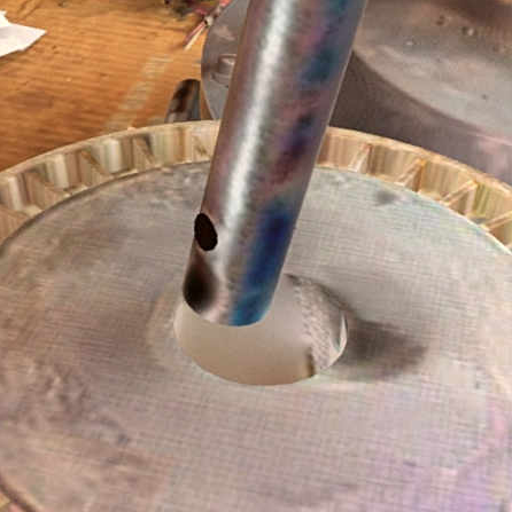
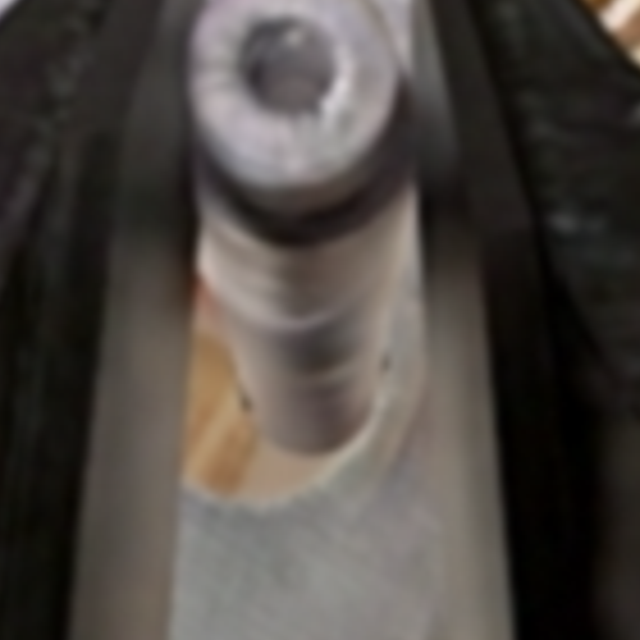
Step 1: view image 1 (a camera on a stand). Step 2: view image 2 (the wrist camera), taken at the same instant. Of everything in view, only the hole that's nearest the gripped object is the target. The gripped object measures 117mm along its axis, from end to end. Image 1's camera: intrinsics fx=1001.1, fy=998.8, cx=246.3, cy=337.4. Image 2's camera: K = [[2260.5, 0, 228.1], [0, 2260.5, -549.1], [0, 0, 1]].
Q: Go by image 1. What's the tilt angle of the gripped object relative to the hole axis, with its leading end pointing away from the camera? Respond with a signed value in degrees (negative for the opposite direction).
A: -0.3
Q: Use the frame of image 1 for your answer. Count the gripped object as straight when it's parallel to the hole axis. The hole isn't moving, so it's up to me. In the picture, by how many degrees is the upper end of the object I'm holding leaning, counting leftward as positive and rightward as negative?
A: -10.7°
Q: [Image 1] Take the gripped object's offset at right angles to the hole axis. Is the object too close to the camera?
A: No.
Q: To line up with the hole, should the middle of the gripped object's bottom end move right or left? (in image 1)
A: Right
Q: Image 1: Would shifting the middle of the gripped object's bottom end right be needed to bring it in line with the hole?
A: Yes
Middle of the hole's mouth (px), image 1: [261, 324]
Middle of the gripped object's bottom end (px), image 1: [225, 297]
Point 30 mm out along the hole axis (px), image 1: [271, 159]
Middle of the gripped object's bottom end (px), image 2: [310, 382]
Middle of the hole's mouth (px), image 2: [254, 355]
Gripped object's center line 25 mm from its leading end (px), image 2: [307, 339]
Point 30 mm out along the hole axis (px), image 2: [303, 319]
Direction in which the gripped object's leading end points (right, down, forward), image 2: [0.04, 0.51, 0.86]
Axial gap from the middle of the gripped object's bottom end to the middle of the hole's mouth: 4.2 mm
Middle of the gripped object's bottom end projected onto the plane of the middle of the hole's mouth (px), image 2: [303, 386]
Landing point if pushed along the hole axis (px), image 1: [225, 317]
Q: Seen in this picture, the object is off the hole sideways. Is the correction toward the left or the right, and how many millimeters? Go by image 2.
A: Toward the left, 5.1 mm
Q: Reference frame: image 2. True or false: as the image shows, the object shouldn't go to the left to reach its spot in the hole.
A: False
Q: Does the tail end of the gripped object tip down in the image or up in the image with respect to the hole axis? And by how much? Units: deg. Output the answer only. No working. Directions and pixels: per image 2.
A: Up, 2.9 deg
